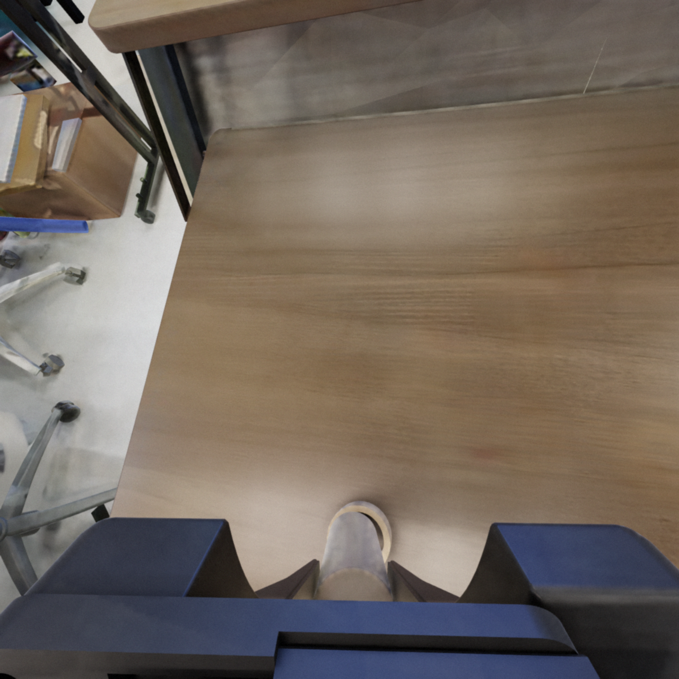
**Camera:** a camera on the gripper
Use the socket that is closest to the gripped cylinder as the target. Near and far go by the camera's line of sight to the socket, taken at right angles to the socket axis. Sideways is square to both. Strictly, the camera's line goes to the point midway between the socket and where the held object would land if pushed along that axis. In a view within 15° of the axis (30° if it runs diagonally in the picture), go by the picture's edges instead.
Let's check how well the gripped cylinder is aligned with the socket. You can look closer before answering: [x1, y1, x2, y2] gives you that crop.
[240, 450, 420, 630]
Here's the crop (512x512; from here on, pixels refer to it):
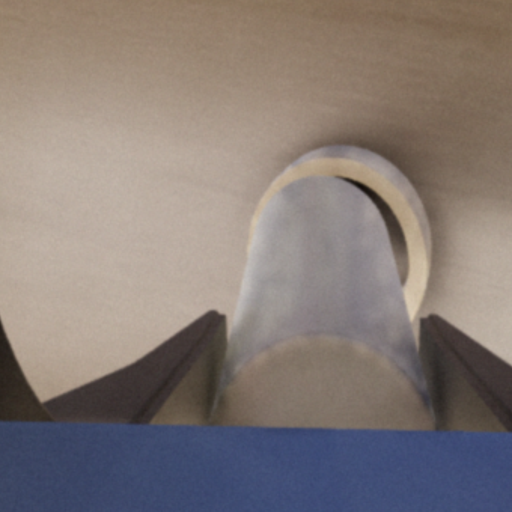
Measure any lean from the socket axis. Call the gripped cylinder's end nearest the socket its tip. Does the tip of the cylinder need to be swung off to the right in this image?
Yes.
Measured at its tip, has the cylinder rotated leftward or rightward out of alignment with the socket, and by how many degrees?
Leftward, 9°
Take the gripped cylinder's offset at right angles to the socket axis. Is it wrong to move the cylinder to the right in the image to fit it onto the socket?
No
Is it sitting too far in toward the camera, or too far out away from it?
Too far in toward the camera
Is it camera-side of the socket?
Yes.
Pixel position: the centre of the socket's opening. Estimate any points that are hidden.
(335, 256)
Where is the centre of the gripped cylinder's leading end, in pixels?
(321, 250)
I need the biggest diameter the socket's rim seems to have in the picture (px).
165
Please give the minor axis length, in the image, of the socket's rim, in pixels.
142
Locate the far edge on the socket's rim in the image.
(296, 325)
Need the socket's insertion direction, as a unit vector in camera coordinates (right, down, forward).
[0.21, 0.27, 0.94]
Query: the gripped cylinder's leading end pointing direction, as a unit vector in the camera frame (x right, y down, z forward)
[0.03, 0.27, 0.96]
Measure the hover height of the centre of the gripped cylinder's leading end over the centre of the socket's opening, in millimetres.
12.5
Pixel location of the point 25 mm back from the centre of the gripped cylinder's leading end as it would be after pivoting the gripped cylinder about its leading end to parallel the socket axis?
(297, 290)
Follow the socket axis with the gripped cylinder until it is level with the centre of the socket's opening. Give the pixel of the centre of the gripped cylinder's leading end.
(330, 234)
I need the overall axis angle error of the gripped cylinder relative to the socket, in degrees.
10
